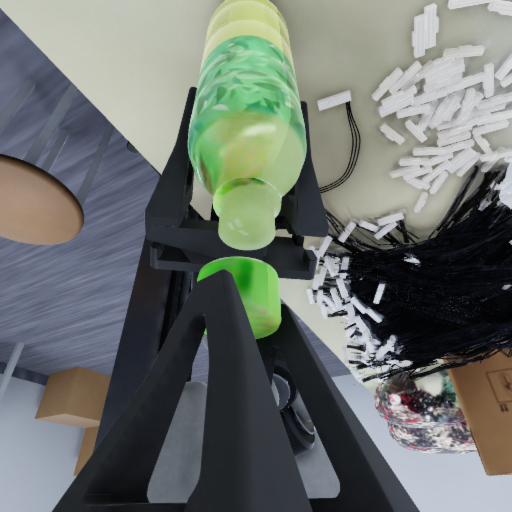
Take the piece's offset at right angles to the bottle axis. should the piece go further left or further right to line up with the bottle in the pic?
further right
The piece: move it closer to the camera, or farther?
Farther
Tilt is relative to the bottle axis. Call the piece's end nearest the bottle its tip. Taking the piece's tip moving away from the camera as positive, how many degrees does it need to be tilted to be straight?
2°
